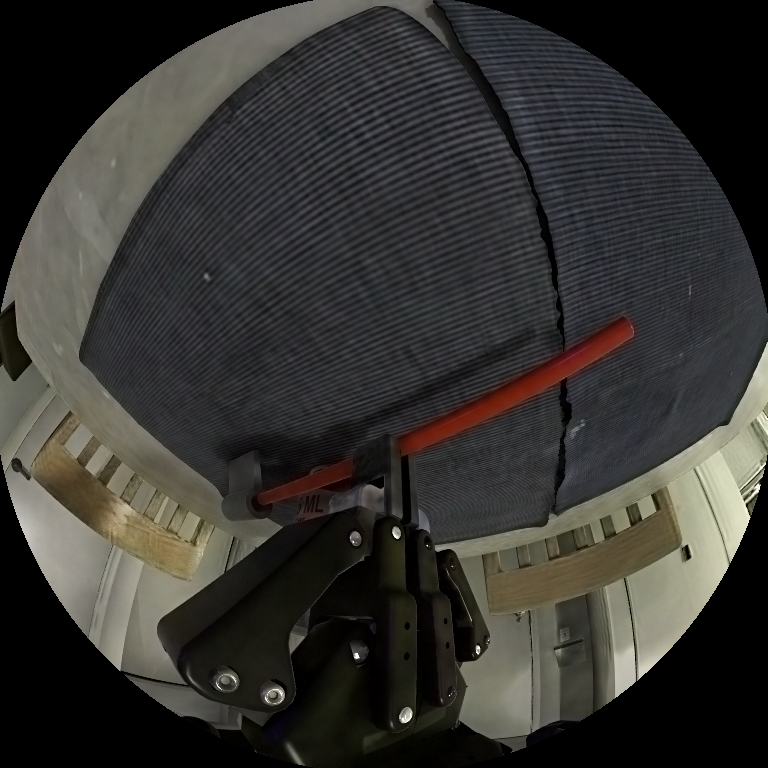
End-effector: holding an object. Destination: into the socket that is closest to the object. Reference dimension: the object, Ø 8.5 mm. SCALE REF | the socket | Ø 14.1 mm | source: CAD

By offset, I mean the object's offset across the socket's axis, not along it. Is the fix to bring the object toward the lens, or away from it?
Toward the lens, 1.5 mm.
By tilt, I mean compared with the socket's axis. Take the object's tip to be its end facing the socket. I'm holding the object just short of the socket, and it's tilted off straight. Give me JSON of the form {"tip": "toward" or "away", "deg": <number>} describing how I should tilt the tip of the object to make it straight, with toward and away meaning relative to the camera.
{"tip": "toward", "deg": 3}
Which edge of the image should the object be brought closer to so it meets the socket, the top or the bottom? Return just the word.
bottom
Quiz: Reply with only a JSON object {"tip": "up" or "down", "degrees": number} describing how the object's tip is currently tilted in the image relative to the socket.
{"tip": "down", "degrees": 3}
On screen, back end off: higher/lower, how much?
Higher, 3°
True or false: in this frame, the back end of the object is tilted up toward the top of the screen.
True
